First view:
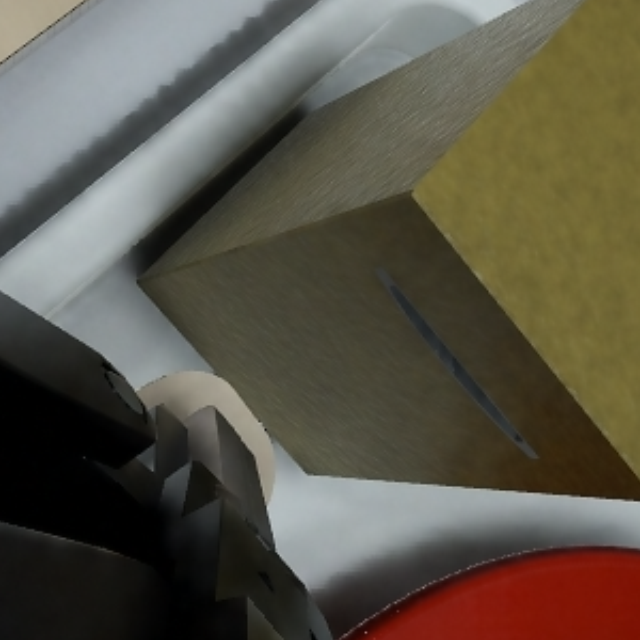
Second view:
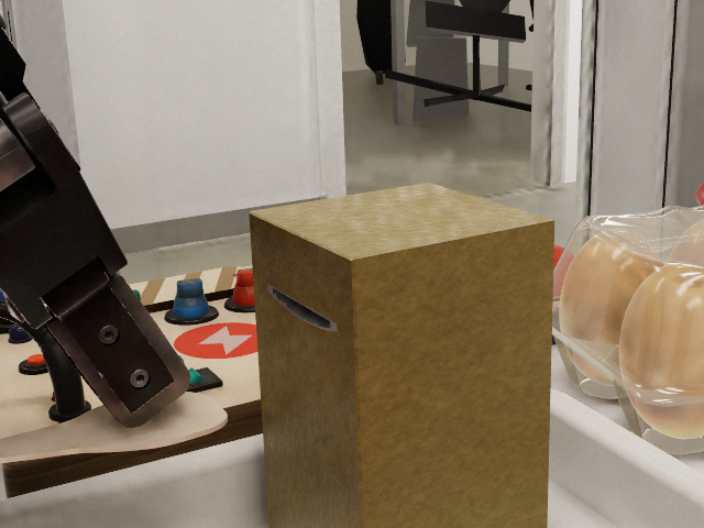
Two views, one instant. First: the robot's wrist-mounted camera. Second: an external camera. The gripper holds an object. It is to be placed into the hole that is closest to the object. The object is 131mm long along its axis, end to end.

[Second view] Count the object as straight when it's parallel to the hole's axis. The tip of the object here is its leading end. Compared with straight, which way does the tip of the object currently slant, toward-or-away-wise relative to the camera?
Toward the camera

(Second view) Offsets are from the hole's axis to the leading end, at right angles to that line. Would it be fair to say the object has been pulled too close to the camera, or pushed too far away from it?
pushed

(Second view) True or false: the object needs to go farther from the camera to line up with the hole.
False

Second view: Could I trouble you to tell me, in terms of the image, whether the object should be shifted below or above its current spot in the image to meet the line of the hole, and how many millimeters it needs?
Above, 20 mm

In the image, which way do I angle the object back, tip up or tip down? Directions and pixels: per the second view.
Tip up

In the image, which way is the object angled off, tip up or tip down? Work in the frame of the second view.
Tip down
